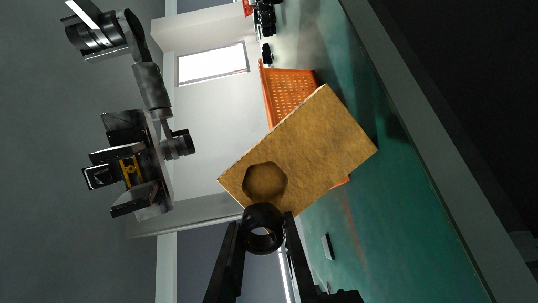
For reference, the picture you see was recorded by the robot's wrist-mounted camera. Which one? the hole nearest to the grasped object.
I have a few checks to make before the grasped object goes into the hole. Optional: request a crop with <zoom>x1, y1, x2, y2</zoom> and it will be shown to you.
<zoom>180, 130, 340, 290</zoom>
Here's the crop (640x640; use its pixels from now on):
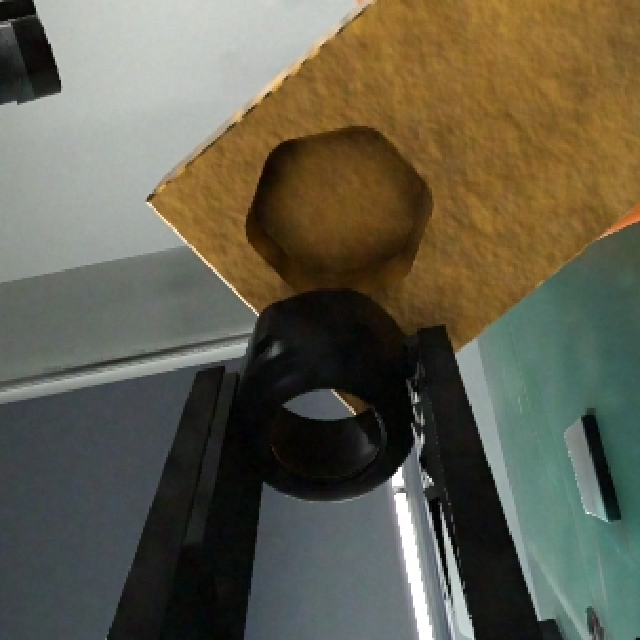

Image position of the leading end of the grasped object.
(327, 359)

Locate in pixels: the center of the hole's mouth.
(339, 215)

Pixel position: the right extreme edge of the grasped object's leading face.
(408, 359)

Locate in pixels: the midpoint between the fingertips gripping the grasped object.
(332, 404)

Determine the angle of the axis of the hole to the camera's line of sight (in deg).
20 degrees

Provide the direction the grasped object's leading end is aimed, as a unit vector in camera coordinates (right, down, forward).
[-0.02, -0.27, 0.96]

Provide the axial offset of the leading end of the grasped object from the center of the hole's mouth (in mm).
10.6 mm

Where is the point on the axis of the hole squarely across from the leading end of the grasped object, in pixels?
(339, 231)

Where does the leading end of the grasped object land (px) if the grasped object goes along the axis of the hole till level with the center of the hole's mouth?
(328, 336)

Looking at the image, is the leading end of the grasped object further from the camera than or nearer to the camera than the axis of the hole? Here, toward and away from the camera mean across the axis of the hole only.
further

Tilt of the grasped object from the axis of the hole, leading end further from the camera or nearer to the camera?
nearer

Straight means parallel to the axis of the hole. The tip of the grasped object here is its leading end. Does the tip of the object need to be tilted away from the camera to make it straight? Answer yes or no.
yes

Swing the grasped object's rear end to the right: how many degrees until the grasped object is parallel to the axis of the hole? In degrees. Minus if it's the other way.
0

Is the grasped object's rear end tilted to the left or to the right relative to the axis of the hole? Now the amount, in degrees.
0 degrees
